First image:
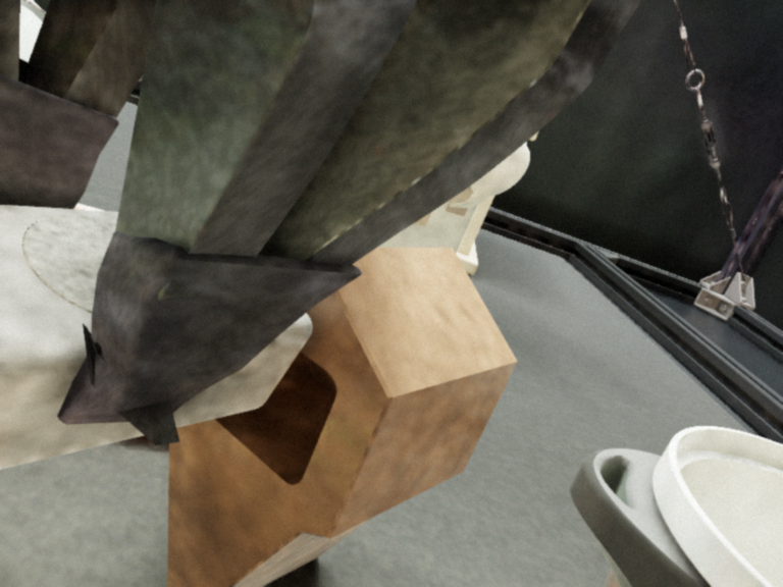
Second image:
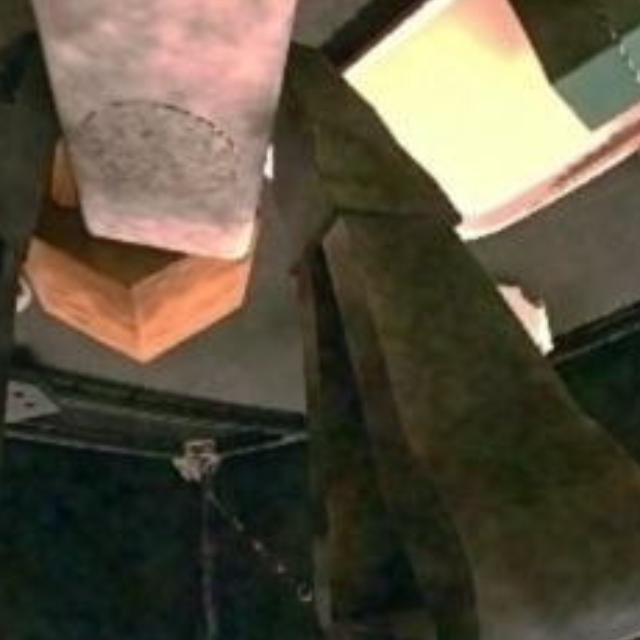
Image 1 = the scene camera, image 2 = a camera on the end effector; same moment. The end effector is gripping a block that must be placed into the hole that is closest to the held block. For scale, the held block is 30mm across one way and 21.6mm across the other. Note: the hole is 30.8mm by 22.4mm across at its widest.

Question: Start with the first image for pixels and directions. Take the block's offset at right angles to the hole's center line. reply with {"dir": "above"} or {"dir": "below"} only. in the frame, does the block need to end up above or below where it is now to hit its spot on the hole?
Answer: {"dir": "below"}
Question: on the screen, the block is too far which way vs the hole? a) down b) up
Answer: b
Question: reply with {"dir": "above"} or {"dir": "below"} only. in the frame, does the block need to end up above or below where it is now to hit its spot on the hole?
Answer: {"dir": "below"}
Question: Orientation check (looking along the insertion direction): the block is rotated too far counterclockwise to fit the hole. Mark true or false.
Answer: False
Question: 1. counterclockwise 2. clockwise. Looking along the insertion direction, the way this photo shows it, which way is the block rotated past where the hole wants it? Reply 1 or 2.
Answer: 2
